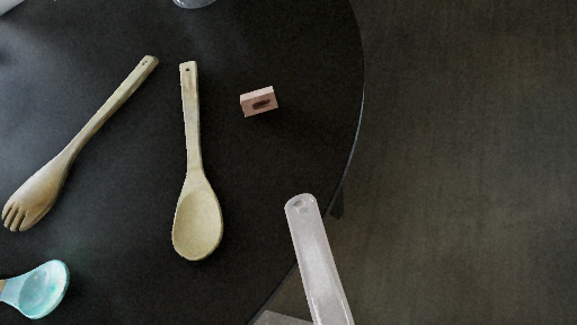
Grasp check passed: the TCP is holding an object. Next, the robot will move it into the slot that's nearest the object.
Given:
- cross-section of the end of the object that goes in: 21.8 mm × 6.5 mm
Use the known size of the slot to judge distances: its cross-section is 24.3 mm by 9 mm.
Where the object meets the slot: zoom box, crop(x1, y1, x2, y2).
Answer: crop(130, 40, 350, 260)
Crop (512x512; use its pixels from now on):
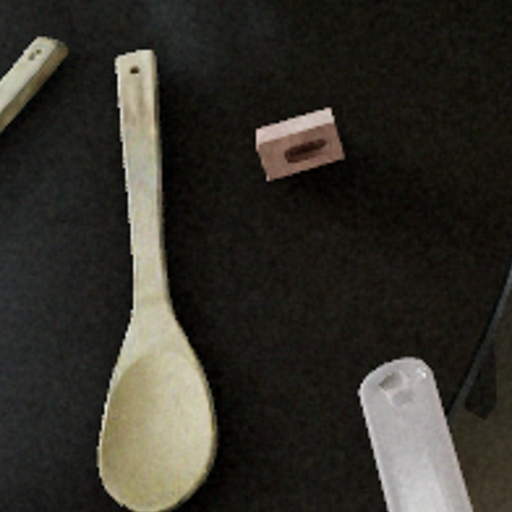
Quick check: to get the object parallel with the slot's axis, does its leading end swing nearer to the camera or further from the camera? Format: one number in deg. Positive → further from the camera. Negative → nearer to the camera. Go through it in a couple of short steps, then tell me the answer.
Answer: If it were straight, the object would be seen about 30° from end-on
It's seen about 32° from end-on
Its tail end leans 32 - 30 = 2° further from the camera, so its leading end points nearer to the camera
Answer: 2
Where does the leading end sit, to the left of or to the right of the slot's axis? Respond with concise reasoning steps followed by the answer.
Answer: Leading end at [391, 368], slot at [306, 151]
Gap along the axis ≈ 242.8 mm
Pushed straight in, it lands at [330, 144]
Its miss has a component of 24.8 px to the right
Scale that way ≈ 1.87 px/mm
Offset = 24.8 / 1.87 = 13.3 mm
Answer: right
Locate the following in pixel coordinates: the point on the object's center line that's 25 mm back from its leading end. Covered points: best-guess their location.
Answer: [404, 415]
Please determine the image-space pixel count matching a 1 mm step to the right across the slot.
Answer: 1.9
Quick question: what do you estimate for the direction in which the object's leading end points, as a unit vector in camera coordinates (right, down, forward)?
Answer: [-0.12, -0.43, 0.90]
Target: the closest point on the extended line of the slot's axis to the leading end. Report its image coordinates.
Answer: [347, 380]
